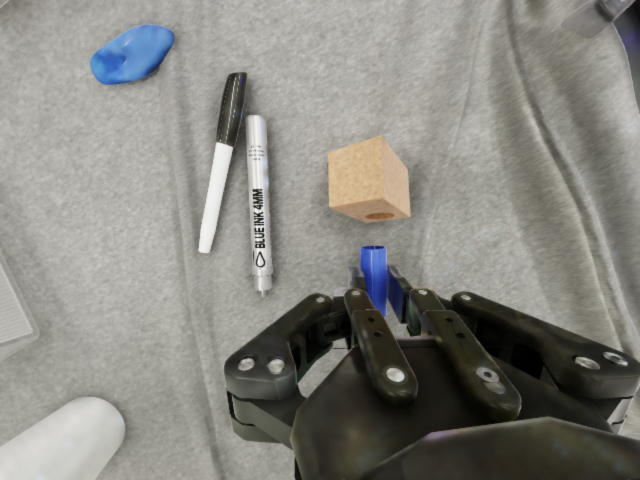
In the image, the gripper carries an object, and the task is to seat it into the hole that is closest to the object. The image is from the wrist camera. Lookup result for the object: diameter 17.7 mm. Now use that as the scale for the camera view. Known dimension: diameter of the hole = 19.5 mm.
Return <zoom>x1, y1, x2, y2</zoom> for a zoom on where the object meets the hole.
<zoom>280, 140, 460, 320</zoom>
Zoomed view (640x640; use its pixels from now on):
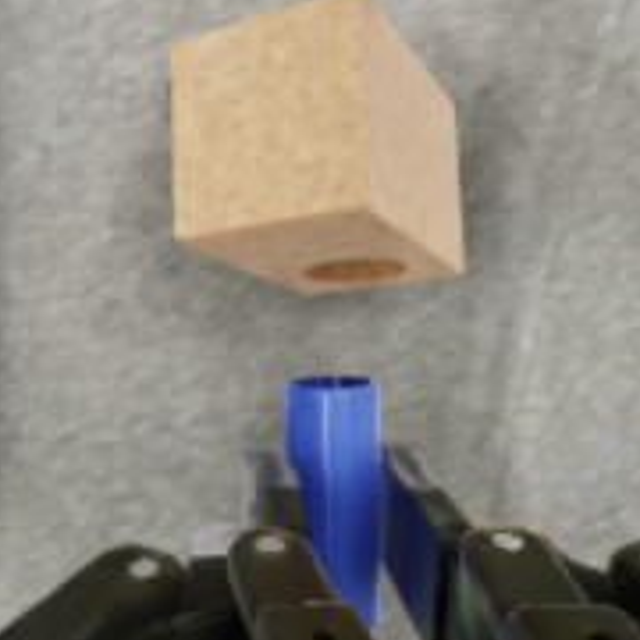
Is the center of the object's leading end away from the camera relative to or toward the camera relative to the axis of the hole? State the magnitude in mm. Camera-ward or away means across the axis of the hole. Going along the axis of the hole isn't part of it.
Unclear from this view: somewhere between 4.0 mm toward and 9.0 mm away. A closer look or another angle would help.
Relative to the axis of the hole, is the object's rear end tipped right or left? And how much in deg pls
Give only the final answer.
1.3° left
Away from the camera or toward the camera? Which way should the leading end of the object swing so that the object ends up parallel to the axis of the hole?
away
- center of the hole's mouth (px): (353,270)
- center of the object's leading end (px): (330,382)
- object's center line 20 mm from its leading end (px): (332,486)
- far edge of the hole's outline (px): (352,281)
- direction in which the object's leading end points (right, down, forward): [-0.04, -0.99, -0.11]
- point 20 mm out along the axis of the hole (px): (357,377)
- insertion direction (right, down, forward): [-0.01, -0.99, 0.13]
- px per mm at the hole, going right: 5.5
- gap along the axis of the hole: 20.4 mm
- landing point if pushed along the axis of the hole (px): (326,275)
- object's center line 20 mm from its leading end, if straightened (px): (335,490)
